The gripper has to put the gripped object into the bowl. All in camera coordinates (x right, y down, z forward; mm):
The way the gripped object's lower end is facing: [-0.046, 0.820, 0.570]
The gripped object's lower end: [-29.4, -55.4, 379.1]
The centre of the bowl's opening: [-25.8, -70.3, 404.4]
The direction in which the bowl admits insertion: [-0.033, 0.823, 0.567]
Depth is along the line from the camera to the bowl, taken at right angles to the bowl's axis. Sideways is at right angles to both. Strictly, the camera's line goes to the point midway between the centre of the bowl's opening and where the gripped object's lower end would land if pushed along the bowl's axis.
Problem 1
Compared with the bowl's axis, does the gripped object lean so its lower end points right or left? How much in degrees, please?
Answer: Left, 1 degree

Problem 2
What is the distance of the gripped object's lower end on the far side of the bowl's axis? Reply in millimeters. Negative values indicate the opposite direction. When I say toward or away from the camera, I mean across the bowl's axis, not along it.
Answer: -29

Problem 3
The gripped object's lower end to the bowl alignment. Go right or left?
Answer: Right
